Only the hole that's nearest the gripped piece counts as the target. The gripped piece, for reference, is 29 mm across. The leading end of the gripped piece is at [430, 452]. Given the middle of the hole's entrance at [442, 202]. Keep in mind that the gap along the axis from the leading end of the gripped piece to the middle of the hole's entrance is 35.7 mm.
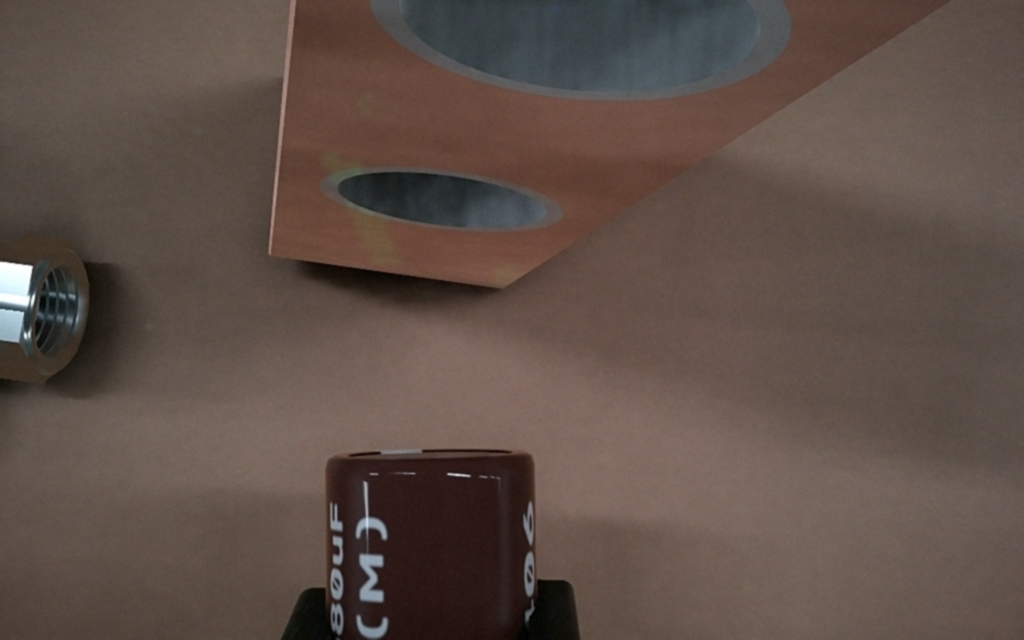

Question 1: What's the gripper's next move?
Swing the gripped piece's tail end 7° to the left and 4° toward the viewer, pivoting on its leading end. Shift the gripped piece 2.4 mm to the left. Then push it straight in.
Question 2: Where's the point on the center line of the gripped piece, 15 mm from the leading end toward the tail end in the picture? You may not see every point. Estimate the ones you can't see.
[431, 562]
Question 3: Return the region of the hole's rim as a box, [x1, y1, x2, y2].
[337, 172, 546, 228]
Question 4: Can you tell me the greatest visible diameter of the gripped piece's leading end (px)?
208
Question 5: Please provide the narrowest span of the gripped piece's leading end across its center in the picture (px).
11
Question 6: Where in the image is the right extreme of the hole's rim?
[545, 215]
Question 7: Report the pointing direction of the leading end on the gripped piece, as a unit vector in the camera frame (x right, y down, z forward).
[-0.02, -1.00, 0.07]
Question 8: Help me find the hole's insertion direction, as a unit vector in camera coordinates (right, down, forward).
[0.10, -0.98, 0.14]
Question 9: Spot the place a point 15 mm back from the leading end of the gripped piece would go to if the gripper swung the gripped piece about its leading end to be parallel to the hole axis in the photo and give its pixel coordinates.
[418, 562]
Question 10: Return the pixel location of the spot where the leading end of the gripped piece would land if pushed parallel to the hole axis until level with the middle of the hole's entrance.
[458, 203]
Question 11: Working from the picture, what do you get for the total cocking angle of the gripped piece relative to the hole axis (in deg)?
8
